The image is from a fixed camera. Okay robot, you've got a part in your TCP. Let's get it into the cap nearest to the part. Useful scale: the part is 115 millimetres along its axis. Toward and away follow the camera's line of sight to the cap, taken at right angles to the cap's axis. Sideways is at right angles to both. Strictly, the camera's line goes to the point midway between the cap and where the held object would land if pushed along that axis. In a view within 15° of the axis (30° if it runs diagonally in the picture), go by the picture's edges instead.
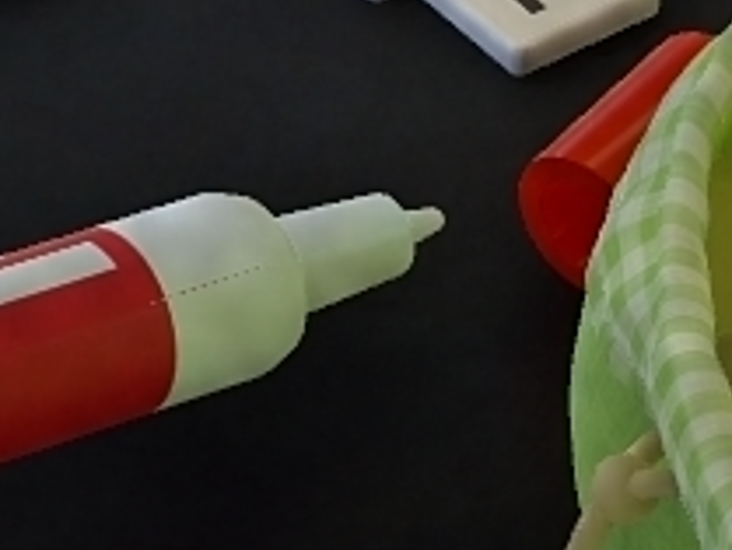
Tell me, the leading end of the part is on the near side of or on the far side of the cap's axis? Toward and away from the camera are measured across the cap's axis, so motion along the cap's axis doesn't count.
Far side
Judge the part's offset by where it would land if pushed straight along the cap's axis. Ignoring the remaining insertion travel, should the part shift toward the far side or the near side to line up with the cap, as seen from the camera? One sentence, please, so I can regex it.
It should shift toward the near side.
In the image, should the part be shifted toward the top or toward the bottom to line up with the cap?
Toward the bottom
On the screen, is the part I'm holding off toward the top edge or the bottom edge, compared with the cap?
top
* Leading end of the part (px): (438, 217)
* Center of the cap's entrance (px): (583, 228)
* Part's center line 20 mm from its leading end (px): (273, 271)
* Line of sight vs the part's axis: 54.2 degrees
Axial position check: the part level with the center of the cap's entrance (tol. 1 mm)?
No
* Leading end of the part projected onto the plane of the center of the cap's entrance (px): (504, 166)
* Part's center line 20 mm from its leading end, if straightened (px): (300, 325)
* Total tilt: 16.4 degrees
